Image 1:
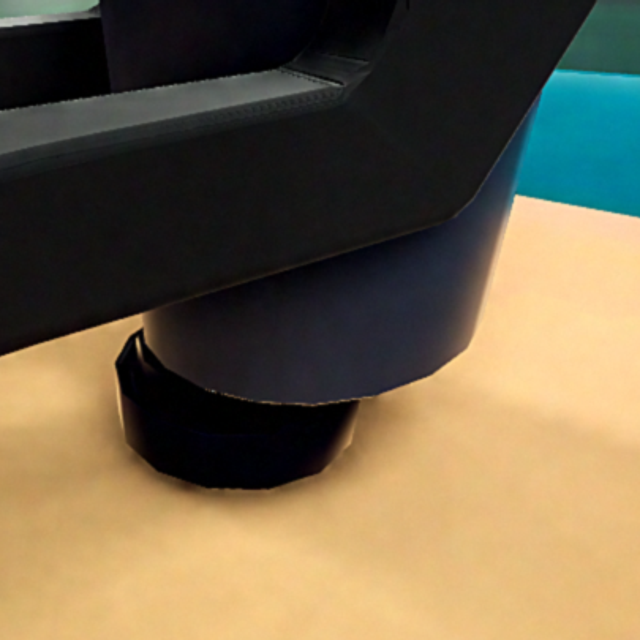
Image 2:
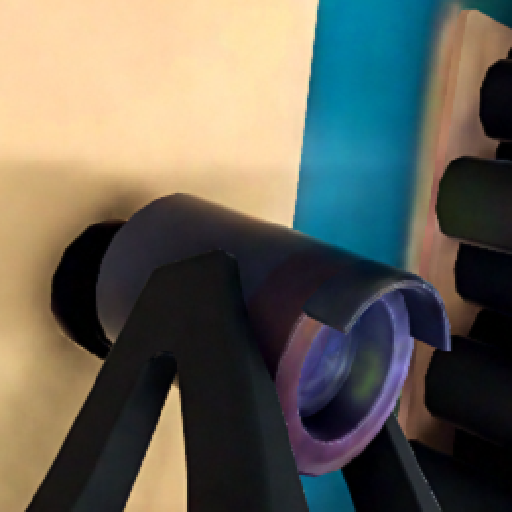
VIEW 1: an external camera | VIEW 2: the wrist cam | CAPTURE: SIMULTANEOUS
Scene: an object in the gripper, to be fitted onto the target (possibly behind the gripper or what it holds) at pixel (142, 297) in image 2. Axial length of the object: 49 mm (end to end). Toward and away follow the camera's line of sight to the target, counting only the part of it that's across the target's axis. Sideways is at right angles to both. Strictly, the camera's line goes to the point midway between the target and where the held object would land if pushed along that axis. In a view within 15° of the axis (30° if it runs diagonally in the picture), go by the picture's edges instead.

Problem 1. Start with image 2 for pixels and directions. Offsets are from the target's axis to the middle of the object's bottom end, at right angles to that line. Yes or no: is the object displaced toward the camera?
No

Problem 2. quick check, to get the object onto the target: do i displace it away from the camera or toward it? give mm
toward the camera, 2 mm

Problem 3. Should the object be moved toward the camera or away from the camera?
toward the camera

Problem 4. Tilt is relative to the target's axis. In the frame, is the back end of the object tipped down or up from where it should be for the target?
down

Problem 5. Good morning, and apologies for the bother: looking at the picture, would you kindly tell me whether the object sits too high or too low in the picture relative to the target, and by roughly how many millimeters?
Too high, by 5 mm
